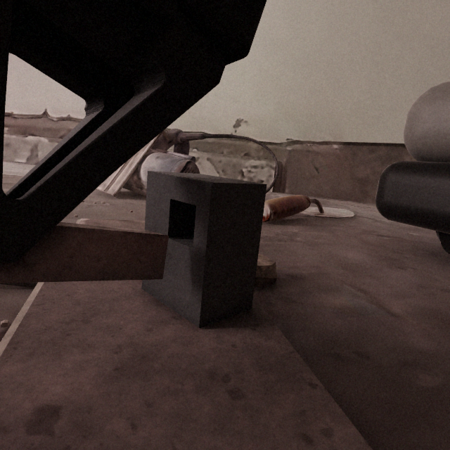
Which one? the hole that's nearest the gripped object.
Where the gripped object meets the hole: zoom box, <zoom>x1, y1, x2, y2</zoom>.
<zoom>0, 100, 280, 380</zoom>
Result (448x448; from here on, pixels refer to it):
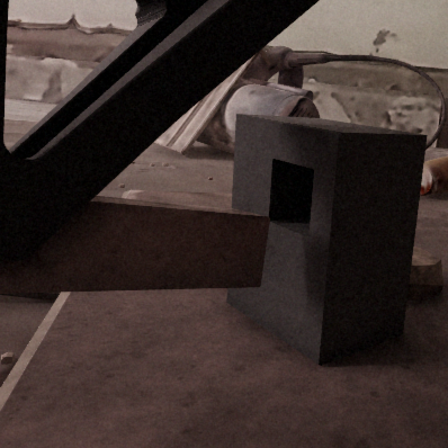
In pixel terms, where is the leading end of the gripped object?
[247, 246]
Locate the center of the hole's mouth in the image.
[290, 196]
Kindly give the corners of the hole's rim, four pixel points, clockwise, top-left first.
[272, 158], [314, 169], [308, 237], [268, 220]
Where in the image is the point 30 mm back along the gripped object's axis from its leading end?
[111, 240]
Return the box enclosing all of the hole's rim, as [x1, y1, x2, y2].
[268, 158, 314, 237]
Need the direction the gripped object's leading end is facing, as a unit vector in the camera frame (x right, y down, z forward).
[0.71, 0.10, 0.70]
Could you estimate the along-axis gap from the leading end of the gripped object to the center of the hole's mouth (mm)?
15.4 mm
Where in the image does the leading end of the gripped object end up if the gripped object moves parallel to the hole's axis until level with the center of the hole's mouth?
[301, 238]
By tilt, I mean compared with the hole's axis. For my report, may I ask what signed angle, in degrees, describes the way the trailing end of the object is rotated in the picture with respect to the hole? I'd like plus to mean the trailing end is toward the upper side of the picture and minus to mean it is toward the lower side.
+9°
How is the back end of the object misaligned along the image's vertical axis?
Tilted up
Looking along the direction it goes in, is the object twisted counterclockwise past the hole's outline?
Yes.
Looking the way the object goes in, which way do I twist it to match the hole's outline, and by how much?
Clockwise, 6°
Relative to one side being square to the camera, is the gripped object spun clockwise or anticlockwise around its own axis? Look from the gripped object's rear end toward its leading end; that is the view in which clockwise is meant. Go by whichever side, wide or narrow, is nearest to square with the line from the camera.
clockwise
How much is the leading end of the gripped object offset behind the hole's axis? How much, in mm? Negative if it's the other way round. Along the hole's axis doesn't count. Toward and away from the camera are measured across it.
-2.9
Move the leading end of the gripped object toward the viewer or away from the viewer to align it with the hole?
away
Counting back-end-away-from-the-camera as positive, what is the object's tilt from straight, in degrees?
-2 degrees
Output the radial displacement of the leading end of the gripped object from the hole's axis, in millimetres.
11.2 mm
